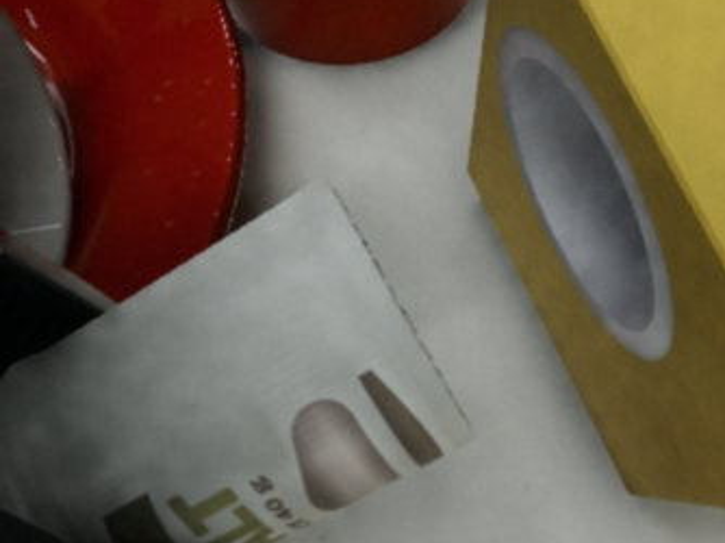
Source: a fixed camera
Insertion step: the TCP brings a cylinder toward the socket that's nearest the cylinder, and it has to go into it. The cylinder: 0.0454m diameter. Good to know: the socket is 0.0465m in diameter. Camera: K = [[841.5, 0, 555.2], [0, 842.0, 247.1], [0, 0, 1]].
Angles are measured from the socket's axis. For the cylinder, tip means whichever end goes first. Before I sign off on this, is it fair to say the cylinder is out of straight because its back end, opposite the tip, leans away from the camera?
Yes
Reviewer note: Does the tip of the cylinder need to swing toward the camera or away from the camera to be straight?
The tip needs to swing 3° away from the camera.
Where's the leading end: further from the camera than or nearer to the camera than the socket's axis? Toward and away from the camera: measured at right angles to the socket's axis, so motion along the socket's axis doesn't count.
further
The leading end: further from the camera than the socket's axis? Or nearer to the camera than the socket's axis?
further
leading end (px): (402, 307)
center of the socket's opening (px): (576, 199)
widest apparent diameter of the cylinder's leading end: 303 px
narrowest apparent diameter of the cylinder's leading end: 4 px
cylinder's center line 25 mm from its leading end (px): (251, 393)
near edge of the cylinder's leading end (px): (403, 311)
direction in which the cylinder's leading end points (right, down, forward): [0.85, -0.49, 0.18]
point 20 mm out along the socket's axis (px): (461, 250)
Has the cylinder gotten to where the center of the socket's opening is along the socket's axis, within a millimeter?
no
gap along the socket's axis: 31 mm
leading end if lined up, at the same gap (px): (391, 281)
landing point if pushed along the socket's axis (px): (583, 224)
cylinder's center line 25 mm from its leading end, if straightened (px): (243, 380)
